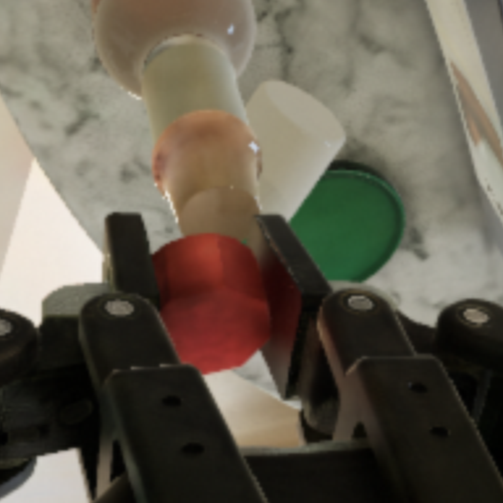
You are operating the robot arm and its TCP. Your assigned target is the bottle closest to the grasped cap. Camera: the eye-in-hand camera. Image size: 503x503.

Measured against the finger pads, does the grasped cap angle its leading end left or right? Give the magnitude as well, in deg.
0 degrees
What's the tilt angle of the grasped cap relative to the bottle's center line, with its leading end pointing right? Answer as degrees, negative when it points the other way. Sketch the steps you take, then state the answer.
Leading end at [198, 280]
10 mm back along its center line: [205, 317]
If it were straight, that would be at [204, 317]
The difference has a component of 0.5 px right
At about 5.35 px/mm, that's 0.5 / 5.35 = 0.1 mm
Its rear end leans asin(0.1 / 10) = 1° that way, so its leading end points left
Answer: -1
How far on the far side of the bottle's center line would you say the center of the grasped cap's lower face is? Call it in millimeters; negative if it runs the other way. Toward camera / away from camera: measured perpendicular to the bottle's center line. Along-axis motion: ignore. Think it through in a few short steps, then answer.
Leading end at [198, 280], bottle at [219, 218]
Gap along the axis ≈ 20.5 mm
Pushed straight on, it lands at [187, 213]
Its miss has a component of 11.7 px toward the camera
Scale that way ≈ 3.49 px/mm
Offset = 11.7 / 3.49 = 3.4 mm
Answer: -3.4
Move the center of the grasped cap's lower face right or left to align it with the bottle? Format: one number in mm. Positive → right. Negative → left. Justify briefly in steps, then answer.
Leading end at [198, 280], bottle at [219, 218]
Gap along the axis ≈ 20.5 mm
Pushed straight on, it lands at [187, 213]
Its miss has a component of 30.8 px left
Scale that way ≈ 4.63 px/mm
Offset = 30.8 / 4.63 = 6.7 mm
Answer: 6.7
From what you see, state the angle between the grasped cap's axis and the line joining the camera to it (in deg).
45 degrees
